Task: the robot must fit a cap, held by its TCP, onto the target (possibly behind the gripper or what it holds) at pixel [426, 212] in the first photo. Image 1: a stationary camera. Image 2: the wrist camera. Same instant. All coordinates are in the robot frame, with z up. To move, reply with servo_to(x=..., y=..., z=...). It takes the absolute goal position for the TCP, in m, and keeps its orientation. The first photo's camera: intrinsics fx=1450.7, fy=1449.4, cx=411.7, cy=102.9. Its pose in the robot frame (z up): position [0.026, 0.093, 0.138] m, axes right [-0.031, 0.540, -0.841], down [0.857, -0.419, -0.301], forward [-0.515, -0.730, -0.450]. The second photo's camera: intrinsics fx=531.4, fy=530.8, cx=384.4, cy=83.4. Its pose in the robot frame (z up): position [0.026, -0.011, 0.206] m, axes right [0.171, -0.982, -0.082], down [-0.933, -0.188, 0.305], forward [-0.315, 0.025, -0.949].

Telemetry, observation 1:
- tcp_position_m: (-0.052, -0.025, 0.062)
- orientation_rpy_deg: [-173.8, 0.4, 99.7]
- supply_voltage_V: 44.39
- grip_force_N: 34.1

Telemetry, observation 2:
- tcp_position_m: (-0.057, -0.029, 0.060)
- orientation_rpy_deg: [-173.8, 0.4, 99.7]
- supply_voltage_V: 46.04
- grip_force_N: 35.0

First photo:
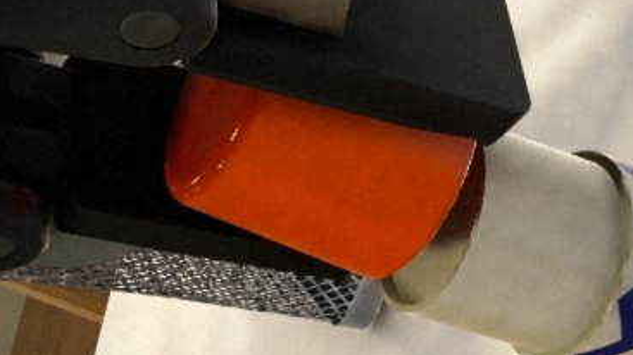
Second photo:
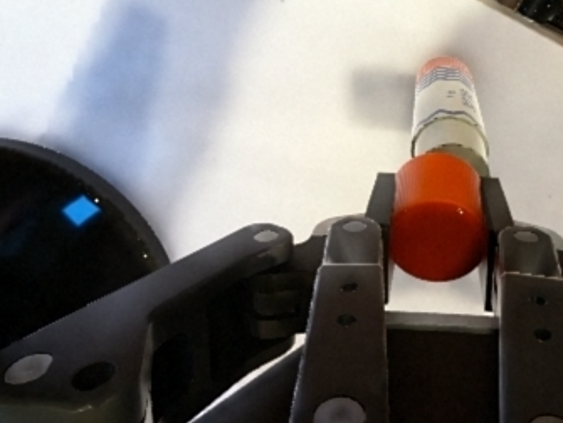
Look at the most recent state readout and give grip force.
35.0 N
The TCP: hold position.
servo_to(x=-0.057, y=-0.029, z=0.060)
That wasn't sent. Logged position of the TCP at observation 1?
(-0.052, -0.025, 0.062)
